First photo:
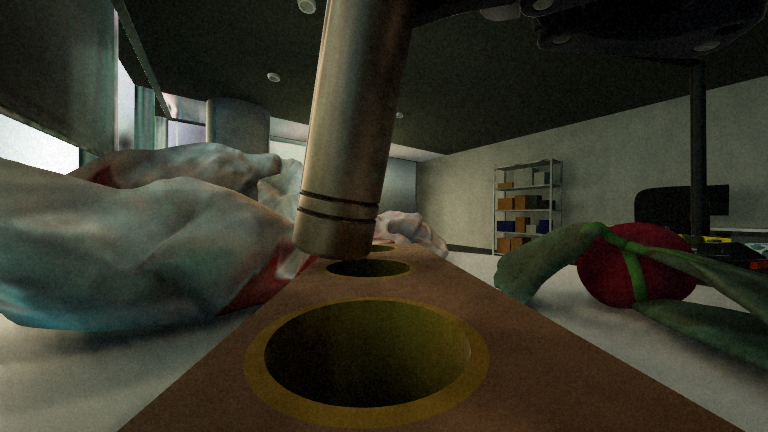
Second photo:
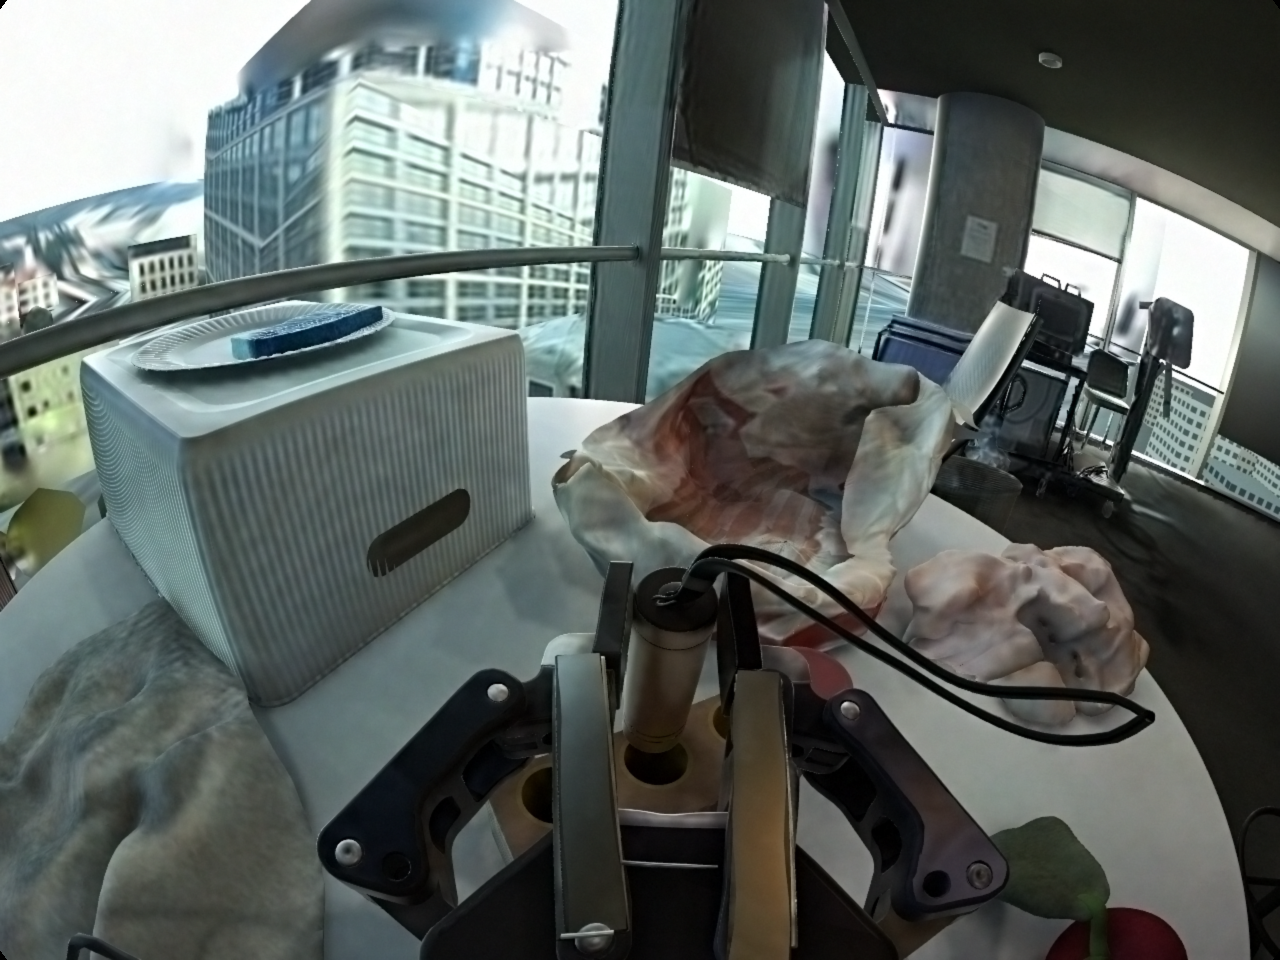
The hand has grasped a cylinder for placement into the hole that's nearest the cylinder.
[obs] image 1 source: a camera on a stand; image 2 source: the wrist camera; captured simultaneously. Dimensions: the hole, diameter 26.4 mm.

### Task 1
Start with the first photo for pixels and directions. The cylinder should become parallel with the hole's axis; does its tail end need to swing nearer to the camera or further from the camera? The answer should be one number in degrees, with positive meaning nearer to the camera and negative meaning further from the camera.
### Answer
-8
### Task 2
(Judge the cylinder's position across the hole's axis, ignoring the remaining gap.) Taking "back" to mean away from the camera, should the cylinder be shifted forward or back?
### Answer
forward
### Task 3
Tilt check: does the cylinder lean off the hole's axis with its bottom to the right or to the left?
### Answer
Left
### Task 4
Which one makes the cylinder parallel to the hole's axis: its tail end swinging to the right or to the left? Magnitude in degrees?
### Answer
9° left
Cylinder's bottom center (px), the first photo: [332, 247]
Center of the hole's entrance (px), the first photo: [368, 266]
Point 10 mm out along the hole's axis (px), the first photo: [369, 235]
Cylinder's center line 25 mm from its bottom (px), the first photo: [344, 172]
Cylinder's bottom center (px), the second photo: [652, 726]
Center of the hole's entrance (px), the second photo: [656, 758]
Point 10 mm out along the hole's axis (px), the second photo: [659, 744]
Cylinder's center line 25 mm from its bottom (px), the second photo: [658, 698]
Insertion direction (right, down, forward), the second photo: [-0.10, 0.89, 0.45]
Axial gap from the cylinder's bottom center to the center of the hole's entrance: 5.4 mm
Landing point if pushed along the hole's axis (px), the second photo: [651, 734]
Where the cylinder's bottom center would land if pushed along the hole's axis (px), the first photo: [332, 263]
